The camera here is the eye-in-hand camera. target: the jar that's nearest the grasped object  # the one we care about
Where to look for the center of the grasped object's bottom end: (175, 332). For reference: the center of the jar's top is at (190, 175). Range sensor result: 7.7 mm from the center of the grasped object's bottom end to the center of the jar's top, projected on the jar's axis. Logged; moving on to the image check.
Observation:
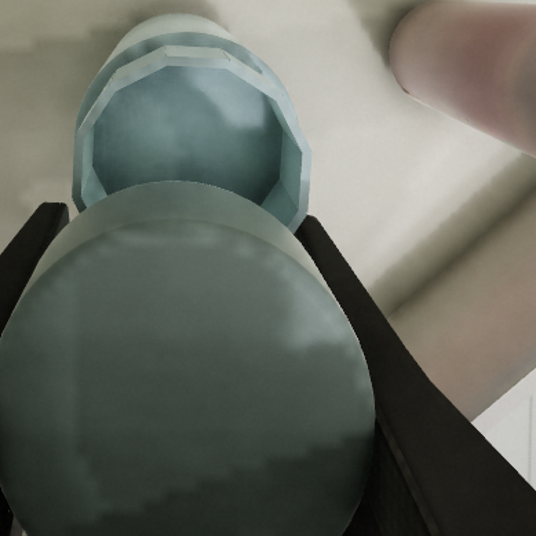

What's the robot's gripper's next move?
Tilt the grasped object's rear end 4.1° to the far side, pivoting on its leading end. Move the grasped object 3.8 mm right and 18.7 mm to the near side. Then guide it straight on.
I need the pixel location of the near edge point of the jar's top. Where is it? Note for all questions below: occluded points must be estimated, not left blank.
(181, 55)
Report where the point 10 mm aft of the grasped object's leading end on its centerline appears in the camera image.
(177, 384)
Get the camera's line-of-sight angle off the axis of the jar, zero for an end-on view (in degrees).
21.0
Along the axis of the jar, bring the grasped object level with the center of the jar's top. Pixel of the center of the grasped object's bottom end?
(174, 298)
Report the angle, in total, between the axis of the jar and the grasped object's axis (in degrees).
4.1
